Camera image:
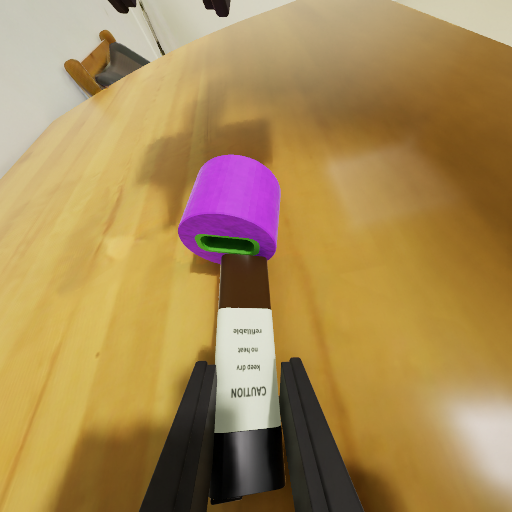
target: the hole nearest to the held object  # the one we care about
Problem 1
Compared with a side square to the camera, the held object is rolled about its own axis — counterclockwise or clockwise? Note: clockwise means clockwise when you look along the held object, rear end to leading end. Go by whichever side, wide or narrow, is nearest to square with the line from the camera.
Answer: clockwise
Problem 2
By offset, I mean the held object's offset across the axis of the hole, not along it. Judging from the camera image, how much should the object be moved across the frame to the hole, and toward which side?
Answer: 9.7 mm toward the left
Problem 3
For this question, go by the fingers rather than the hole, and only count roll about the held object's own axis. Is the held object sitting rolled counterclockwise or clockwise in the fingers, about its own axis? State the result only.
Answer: clockwise
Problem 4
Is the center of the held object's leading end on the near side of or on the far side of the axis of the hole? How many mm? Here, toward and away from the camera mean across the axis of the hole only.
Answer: far side, 5.6 mm
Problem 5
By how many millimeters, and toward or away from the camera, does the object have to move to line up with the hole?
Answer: 5.6 mm toward the camera.
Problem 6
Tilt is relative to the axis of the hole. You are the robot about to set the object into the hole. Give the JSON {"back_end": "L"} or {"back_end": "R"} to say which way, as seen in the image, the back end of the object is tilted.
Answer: {"back_end": "R"}
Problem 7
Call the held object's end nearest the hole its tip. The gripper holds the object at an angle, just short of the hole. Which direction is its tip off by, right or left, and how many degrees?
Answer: Left, 8 degrees
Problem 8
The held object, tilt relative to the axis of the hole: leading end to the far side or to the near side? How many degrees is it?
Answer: far side, 4°
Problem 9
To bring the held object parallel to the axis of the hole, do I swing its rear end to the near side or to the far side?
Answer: far side
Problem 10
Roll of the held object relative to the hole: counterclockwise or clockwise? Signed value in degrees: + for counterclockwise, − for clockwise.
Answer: -13
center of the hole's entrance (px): x=227, y=245
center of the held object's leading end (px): x=244, y=260
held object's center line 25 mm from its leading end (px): x=244, y=307
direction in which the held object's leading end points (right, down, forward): [-0.04, -0.86, 0.51]
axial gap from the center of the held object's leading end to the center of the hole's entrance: 3.7 mm
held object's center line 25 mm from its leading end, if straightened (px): x=236, y=307
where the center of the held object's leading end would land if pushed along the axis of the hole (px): x=245, y=254
